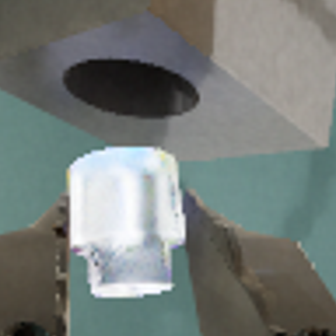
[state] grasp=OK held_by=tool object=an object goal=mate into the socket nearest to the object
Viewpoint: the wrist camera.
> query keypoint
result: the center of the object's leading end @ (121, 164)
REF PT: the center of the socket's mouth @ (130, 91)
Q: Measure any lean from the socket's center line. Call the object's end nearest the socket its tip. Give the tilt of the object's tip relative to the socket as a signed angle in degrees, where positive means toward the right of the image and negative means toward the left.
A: -13°

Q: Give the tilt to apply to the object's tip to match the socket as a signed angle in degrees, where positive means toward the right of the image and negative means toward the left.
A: +13°

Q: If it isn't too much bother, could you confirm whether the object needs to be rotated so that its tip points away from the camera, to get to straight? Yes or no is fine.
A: No

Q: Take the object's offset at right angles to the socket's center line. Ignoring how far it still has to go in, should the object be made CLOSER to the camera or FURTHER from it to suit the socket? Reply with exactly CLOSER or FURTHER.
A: CLOSER

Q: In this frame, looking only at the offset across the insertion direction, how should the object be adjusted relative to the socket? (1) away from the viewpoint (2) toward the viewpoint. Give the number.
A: 2
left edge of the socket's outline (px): (62, 80)
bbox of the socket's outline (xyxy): [63, 58, 199, 118]
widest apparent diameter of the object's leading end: 108 px
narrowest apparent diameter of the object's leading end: 40 px
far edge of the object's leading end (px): (119, 182)
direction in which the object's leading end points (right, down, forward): [-0.07, -0.98, 0.19]
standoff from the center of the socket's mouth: 14 mm
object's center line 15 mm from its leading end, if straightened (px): (109, 235)
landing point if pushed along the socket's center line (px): (132, 97)
